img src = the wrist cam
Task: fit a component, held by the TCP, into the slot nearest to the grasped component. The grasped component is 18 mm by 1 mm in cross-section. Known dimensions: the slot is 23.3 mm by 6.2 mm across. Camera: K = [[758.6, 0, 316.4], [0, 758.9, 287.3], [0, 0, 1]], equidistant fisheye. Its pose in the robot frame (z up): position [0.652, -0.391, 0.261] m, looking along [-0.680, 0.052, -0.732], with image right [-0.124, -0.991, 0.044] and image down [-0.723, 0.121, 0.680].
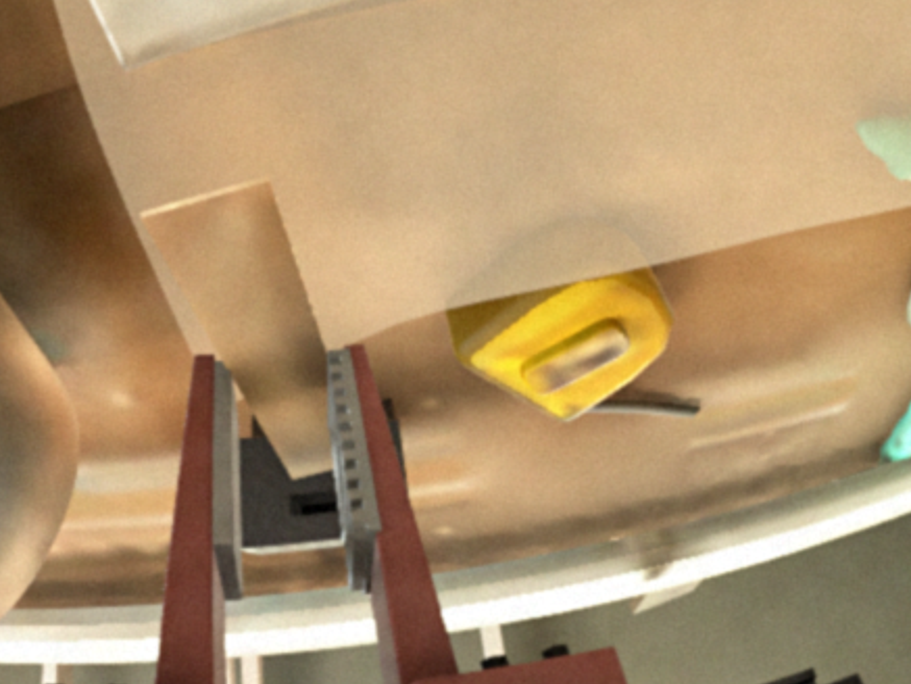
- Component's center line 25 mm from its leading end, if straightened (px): (318, 451)
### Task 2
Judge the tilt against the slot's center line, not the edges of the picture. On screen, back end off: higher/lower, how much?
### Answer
Higher, 12°
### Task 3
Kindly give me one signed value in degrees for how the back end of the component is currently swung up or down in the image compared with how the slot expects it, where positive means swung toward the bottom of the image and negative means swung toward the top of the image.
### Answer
-12°
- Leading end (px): (327, 468)
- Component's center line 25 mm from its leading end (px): (309, 430)
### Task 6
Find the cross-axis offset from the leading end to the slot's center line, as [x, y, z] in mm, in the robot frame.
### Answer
[-2.1, 2.1, 4.6]
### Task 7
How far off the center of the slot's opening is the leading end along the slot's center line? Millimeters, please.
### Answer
Can't tell exactly from nearly end-on: probably 24 to 47 mm. A side view would help.
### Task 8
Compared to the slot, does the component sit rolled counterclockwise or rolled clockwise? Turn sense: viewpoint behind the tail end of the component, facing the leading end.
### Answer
Counterclockwise
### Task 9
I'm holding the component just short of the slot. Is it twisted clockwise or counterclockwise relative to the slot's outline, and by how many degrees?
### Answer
Counterclockwise, 7 degrees.
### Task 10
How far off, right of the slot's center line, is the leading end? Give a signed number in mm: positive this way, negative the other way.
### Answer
1.6
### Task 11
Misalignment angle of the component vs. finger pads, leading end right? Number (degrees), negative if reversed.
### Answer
11
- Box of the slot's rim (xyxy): [288, 485, 372, 516]
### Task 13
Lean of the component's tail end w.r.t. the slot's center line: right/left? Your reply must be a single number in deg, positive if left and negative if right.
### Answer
4
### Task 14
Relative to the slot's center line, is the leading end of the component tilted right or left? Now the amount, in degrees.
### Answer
4° right
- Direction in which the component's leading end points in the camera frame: [0.17, 0.55, 0.82]
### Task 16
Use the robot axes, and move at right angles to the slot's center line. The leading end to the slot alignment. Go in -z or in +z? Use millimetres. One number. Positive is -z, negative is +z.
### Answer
-4.6
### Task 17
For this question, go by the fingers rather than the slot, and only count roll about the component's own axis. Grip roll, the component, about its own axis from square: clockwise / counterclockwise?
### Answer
Counterclockwise
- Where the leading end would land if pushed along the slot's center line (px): (335, 483)
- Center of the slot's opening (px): (330, 501)
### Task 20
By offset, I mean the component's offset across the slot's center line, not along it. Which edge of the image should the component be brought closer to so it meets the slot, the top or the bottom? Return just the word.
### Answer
bottom
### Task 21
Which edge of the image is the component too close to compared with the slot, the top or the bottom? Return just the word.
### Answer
top
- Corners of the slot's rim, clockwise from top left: (288, 495), (369, 485), (372, 507), (290, 516)
